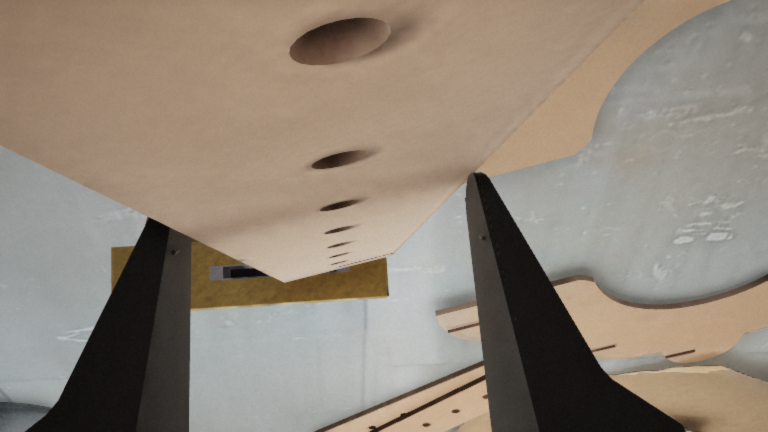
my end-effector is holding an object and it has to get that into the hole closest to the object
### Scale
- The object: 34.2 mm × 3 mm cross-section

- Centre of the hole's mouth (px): (280,269)
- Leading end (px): (337,264)
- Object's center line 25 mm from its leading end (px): (337,258)
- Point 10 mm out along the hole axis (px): (276,266)
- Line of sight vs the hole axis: 8°
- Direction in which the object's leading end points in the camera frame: [-0.07, 0.14, 0.99]
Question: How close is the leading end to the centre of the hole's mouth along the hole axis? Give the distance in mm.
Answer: Can't tell exactly from nearly end-on: probably 0 to 12 mm. A side view would help.
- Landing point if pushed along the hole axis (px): (337,264)
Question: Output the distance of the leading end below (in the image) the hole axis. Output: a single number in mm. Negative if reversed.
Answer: -1.5
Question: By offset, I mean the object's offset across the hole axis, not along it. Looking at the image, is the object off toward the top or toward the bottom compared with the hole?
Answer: It's off toward the top of the image.
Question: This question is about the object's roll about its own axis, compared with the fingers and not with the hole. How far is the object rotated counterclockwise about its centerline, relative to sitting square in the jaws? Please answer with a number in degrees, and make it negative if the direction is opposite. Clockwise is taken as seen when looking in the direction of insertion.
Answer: 11
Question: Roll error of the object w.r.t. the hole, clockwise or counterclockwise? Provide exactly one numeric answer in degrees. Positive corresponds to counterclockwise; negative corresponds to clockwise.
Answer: 11
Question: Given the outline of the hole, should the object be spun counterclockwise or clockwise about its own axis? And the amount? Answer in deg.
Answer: 11° clockwise
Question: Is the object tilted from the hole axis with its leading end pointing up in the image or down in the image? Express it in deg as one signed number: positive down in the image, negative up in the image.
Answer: 0
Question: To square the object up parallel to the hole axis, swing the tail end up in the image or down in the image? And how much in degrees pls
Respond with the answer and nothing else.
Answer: 0°
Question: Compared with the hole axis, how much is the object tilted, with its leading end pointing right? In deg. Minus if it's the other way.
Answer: -1
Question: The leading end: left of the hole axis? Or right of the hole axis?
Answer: Right
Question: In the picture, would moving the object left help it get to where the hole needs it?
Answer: Yes
